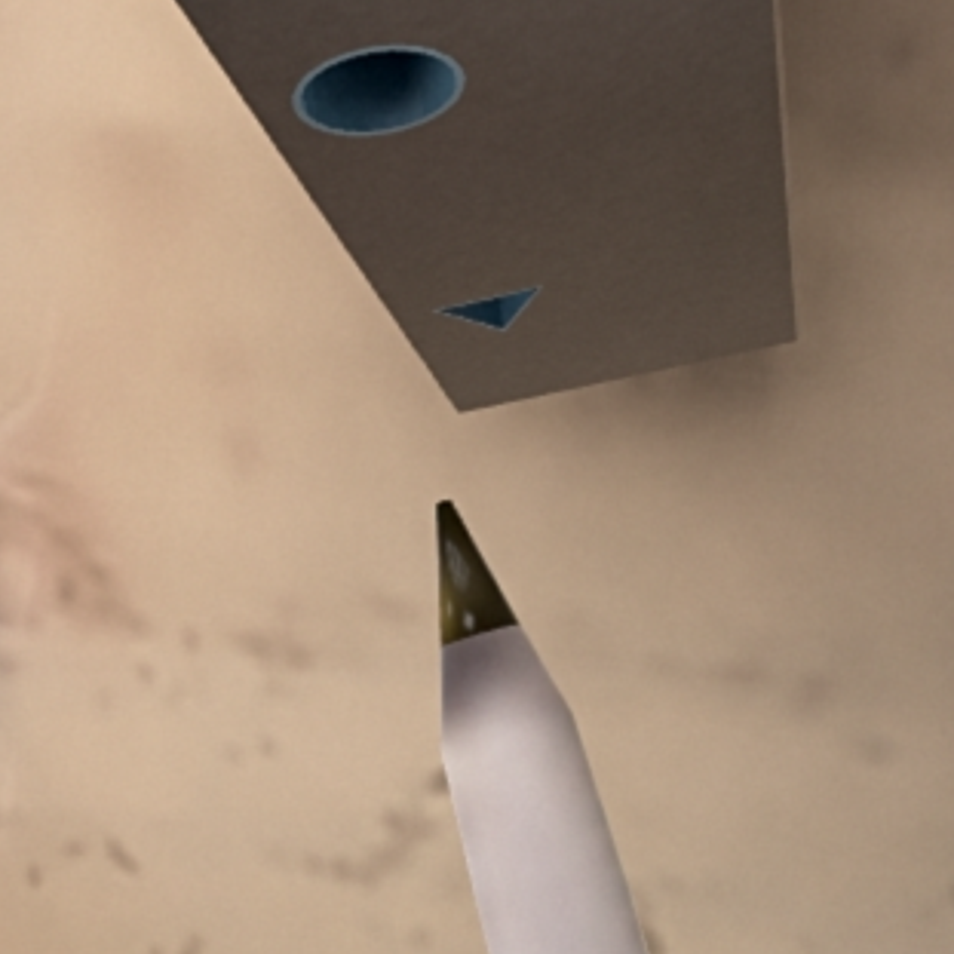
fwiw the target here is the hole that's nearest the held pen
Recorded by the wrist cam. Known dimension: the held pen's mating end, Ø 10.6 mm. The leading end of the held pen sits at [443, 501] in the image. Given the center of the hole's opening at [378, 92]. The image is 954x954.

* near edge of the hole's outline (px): [372, 51]
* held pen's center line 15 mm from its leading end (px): [500, 706]
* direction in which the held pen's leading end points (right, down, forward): [-0.27, -0.96, 0.08]
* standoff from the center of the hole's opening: 31.2 mm
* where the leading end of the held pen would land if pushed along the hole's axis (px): [380, 103]
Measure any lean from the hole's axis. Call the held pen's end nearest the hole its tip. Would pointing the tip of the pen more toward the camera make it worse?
Yes
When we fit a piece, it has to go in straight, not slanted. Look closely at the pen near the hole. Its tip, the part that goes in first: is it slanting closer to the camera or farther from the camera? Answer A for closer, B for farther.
A
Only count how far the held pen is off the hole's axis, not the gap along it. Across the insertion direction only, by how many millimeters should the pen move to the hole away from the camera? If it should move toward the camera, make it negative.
-1.6 mm
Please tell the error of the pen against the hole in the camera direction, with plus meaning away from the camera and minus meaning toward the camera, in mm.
+1.6 mm
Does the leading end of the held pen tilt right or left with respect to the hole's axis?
left
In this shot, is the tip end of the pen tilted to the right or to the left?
It's tilted to the left.
